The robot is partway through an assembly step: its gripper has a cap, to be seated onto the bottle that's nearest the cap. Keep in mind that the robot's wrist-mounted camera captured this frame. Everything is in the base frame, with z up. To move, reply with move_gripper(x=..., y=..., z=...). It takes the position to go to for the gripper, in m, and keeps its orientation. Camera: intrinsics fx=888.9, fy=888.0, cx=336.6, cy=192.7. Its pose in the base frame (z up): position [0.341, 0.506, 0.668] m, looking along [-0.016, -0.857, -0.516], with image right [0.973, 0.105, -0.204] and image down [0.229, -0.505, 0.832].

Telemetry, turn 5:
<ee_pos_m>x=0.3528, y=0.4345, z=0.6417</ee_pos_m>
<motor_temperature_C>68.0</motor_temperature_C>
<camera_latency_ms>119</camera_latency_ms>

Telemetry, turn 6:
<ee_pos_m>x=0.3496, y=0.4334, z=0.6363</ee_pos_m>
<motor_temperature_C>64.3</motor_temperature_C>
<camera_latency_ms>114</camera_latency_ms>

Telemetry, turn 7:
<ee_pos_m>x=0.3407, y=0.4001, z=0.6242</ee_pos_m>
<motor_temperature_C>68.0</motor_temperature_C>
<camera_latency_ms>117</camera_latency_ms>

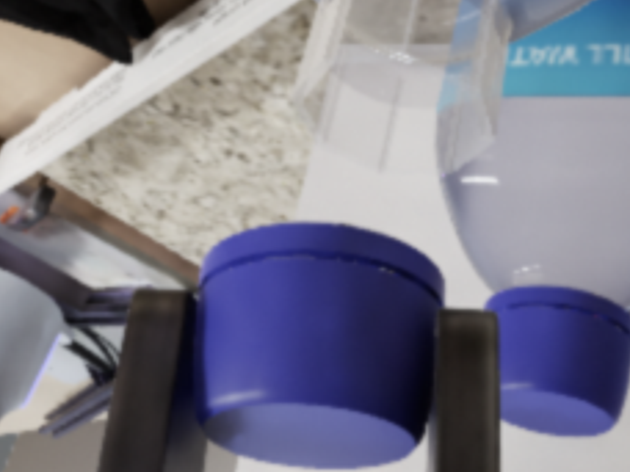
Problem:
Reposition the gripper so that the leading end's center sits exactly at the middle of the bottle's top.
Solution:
move_gripper(x=0.3447, y=0.4145, z=0.6075)
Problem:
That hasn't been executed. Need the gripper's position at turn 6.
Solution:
x=0.3496, y=0.4334, z=0.6363
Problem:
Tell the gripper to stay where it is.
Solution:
move_gripper(x=0.3407, y=0.4001, z=0.6242)
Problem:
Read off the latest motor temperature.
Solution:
68.0 C
